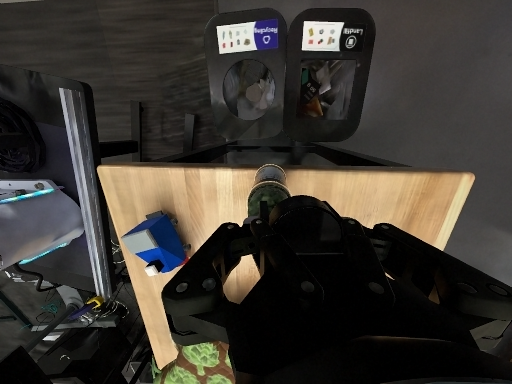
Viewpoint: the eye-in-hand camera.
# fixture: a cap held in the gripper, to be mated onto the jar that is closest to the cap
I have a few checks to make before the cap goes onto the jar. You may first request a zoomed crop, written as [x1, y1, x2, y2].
[230, 120, 390, 280]
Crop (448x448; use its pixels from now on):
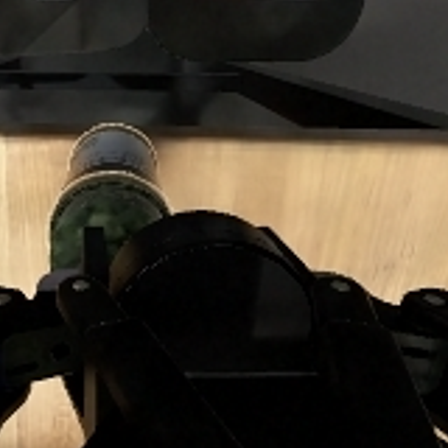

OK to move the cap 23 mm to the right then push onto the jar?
Not yet. That move goes the wrong way. Tilt the cap's rear end 3° to the left, pivoting on its leading end. Shift the cap 23 mm to the left. Then push it straight on.
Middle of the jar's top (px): (110, 261)
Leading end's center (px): (194, 294)
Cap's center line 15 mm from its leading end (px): (206, 325)
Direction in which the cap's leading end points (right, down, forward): [0.03, -0.33, 0.94]
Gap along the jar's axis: 26 mm
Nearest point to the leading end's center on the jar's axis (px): (109, 303)
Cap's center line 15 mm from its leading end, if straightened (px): (203, 325)
